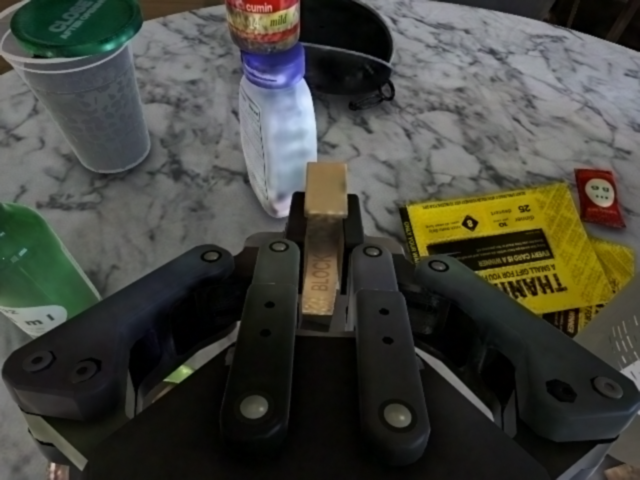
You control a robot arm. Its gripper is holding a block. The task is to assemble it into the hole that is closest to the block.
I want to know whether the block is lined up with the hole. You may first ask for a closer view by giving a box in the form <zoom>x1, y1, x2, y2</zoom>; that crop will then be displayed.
<zoom>210, 140, 460, 390</zoom>
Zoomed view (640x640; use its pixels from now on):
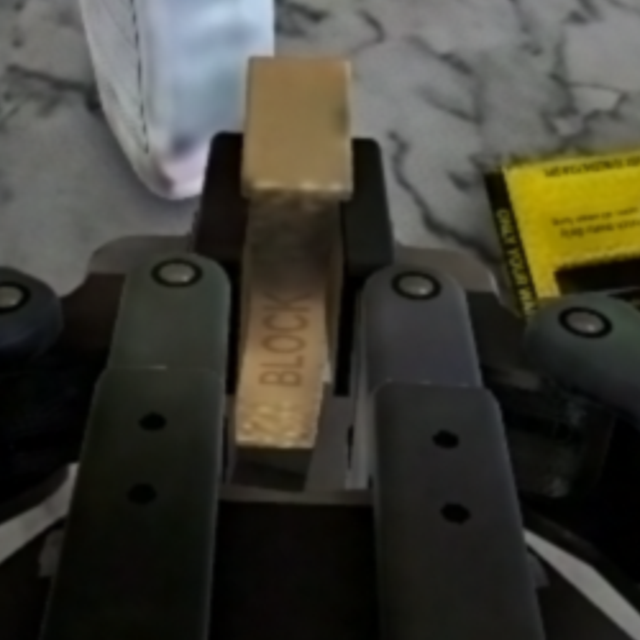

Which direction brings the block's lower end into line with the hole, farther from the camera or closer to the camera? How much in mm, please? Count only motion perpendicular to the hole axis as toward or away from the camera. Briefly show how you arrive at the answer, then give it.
Lower end at (276, 390), hole at (265, 455)
Gap along the axis ≈ 43.9 mm
Pushed straight in, it lands at (267, 487)
Its miss has a component of 31.3 px closer to the camera
Scale that way ≈ 4.1 px/mm
Offset = 31.3 / 4.1 = 7.6 mm
=> 7.6 mm farther

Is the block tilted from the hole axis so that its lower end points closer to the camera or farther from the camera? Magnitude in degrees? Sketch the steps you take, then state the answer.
Lower end at (276, 390)
50 mm back along its center line: (288, 231)
If it were straight, that would be at (289, 231)
The difference has a component of 0.7 px closer to the camera
At about 5.13 px/mm, that's 0.7 / 5.13 = 0.1 mm
Its tail end leans asin(0.1 / 50) = 0° that way
=> 0 deg

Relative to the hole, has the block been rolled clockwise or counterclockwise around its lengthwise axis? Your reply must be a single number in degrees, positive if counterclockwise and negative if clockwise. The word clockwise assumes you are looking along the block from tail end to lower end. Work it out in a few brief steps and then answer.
Across its lower end, its midline runs from (237, 388) to (314, 391)
Matched to the hole, that would run from (239, 381) to (313, 399)
So it's rolled about 13° counterclockwise
=> 13

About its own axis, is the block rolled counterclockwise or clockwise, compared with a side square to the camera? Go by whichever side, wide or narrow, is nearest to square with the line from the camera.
Counterclockwise
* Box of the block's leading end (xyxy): [234, 333, 314, 450]
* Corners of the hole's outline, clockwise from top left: (239, 388), (324, 408), (293, 528), (203, 505)
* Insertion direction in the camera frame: [-0.05, 0.59, 0.81]
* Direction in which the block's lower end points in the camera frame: [-0.04, 0.59, 0.81]
